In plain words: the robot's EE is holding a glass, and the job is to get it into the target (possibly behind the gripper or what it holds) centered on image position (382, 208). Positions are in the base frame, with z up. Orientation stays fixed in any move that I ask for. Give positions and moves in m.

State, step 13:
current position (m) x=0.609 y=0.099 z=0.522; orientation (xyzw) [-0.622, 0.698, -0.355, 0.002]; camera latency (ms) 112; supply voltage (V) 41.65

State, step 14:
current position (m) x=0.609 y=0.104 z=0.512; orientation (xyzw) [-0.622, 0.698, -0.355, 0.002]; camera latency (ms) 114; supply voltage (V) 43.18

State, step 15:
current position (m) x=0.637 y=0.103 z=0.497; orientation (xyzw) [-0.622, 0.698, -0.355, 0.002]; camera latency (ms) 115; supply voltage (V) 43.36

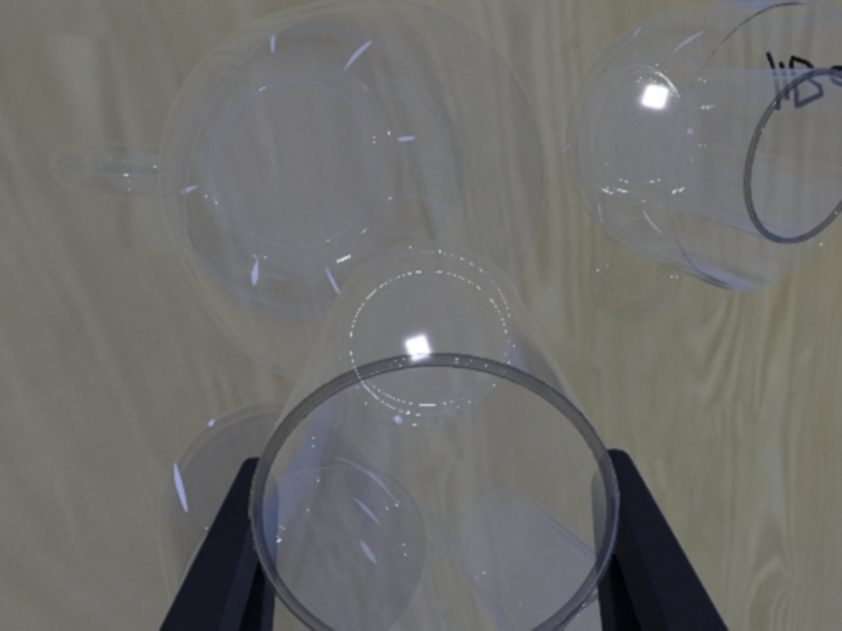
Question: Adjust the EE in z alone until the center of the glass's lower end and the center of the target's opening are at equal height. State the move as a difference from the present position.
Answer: x=0.000 y=0.000 z=-0.022
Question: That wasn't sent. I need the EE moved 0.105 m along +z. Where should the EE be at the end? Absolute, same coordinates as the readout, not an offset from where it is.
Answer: x=0.637 y=0.103 z=0.602
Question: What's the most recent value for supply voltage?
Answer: 43.36 V
